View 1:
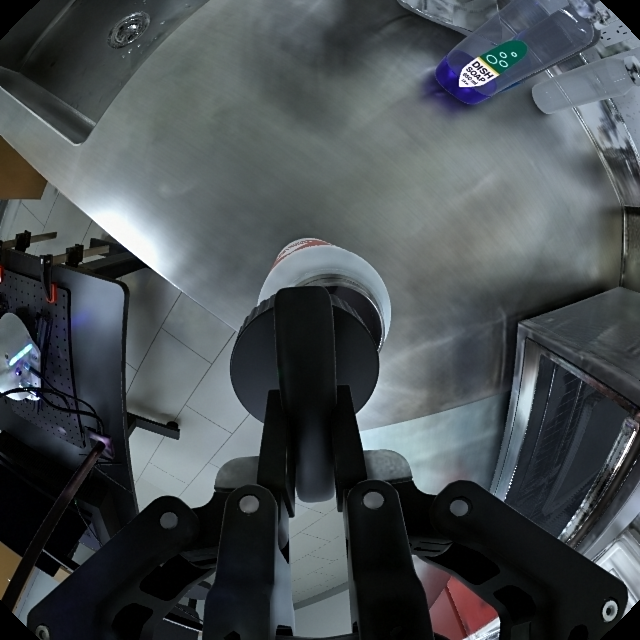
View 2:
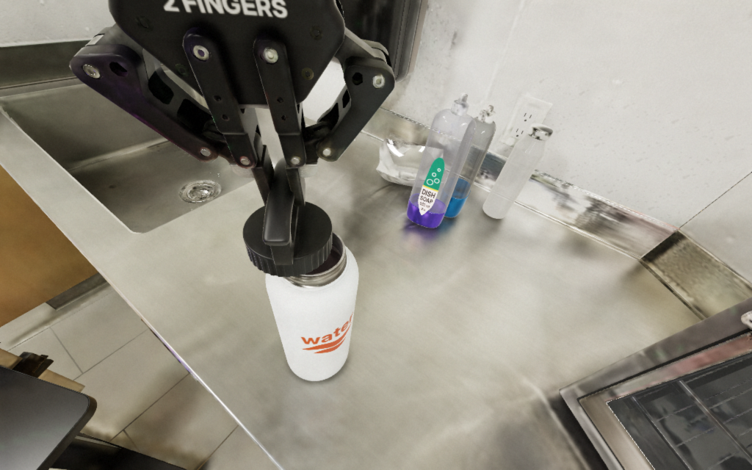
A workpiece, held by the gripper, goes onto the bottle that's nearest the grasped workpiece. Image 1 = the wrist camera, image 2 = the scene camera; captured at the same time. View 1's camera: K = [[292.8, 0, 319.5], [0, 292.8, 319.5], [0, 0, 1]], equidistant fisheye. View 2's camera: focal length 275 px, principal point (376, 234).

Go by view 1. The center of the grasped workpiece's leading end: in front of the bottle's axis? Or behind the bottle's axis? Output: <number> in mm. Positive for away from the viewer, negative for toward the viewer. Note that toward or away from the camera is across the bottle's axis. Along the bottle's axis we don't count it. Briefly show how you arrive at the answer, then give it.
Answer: View 1: leading end at (303, 354), bottle at (332, 336)
View 2: leading end at (291, 244), bottle at (312, 248)
Let g be the gap along the axis, d the offset away from view 1's camera, and s the offset to the right in view 1
s ≈ -17.0 mm
In view 1 it looks 3.4 mm out along the axis: 0.38 g + 0.91 d + 0.13 s = 3.4
In view 2 it looks 5.0 mm out along the axis: 0.65 g - 0.75 d + 0.05 s = 5.0
Solving: g = 10.9 mm, d = 1.6 mm
Final answer: 1.6
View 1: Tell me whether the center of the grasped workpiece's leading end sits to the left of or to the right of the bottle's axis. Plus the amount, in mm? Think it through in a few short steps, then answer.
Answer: Leading end at (303, 354), bottle at (332, 336)
Gap along the axis ≈ 10.9 mm
Pushed straight on, it lands at (302, 346)
Its miss has a component of 31.6 px to the left
Scale that way ≈ 1.85 px/mm
Offset = 31.6 / 1.85 = 17.1 mm
Final answer: Left, 17.1 mm
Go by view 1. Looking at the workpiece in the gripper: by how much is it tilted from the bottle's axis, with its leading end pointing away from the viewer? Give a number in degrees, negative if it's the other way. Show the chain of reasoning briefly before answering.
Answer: If it were straight, the workpiece would be seen about 25° from end-on
It's seen about 25° from end-on
Its back end leans 25 - 25 = 0°
Final answer: 0
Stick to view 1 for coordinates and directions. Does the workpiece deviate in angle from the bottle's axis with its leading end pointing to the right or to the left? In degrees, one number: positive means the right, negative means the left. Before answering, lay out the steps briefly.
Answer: Leading end at (303, 354)
50 mm back along its center line: (308, 413)
If it were straight, that would be at (309, 412)
The difference has a component of 0.7 px to the left
At about 2.81 px/mm, that's 0.7 / 2.81 = 0.2 mm
Its back end leans asin(0.2 / 50) = 0° that way
Final answer: 0
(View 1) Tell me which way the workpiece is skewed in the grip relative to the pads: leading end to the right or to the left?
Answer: Left
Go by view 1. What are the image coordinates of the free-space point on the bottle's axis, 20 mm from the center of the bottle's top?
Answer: (338, 351)
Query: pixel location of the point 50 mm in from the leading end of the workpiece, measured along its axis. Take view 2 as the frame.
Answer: (284, 198)
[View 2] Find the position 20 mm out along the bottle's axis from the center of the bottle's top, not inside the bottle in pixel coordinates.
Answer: (311, 233)
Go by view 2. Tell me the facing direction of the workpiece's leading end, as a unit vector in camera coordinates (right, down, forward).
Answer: [-0.12, 0.68, 0.72]
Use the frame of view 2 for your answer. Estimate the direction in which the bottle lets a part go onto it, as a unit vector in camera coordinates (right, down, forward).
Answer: [-0.13, 0.69, 0.71]
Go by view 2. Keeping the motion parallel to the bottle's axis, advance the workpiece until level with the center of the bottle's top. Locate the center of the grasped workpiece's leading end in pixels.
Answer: (292, 252)
